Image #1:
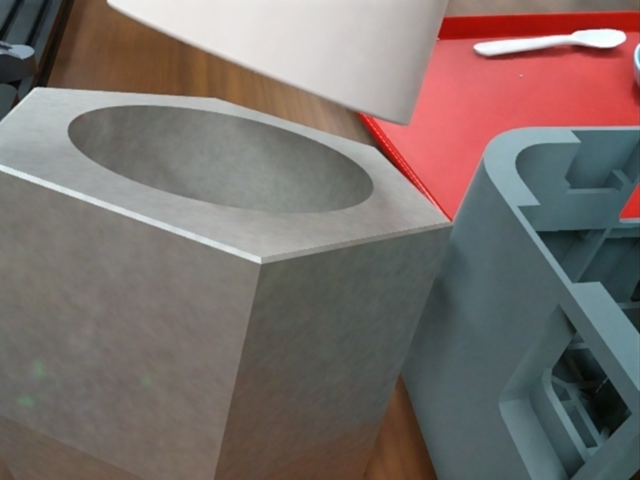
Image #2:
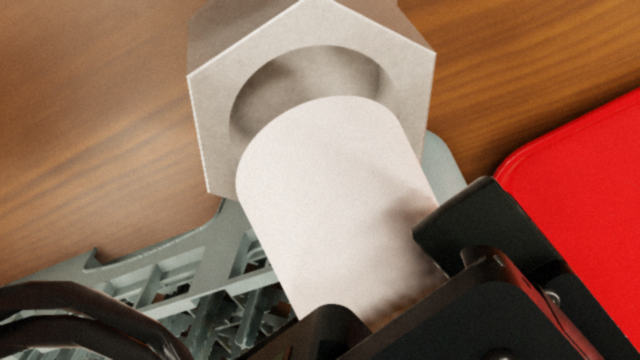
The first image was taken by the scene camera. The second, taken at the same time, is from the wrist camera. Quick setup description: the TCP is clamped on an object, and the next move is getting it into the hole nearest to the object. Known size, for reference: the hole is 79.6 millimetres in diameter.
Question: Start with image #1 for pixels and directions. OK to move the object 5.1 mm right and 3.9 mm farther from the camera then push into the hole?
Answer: Not yet. That move goes the wrong way. Tilt the object's back end 9 degrees left and 5 degrees closer to the camera, pivoting on its leading end. Shift the object 5.1 mm left and 3.9 mm farther from the camera. Then push it straight in.
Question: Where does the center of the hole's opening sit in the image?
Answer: (230, 149)
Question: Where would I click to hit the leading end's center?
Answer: (266, 67)
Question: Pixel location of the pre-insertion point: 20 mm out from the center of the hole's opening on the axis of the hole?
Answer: (243, 75)
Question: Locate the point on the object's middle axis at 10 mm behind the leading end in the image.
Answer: (280, 27)
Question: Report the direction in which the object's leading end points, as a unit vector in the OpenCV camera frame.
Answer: [-0.37, 0.88, 0.28]
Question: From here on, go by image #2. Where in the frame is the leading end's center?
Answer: (322, 168)
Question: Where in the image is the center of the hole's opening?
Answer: (316, 127)
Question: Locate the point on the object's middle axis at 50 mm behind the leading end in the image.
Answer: (365, 257)
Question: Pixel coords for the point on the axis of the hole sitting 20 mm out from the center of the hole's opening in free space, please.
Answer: (324, 151)
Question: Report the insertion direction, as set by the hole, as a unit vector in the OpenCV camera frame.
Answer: [-0.18, -0.61, 0.77]
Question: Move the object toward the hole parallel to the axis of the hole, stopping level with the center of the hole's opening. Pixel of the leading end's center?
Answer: (313, 138)
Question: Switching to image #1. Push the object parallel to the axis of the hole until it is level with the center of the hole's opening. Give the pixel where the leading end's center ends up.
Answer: (248, 158)
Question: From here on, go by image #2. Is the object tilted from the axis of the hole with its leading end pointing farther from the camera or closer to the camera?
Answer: closer
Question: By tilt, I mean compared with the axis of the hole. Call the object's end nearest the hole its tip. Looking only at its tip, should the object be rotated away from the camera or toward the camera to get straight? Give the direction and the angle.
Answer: Away from the camera, 8°
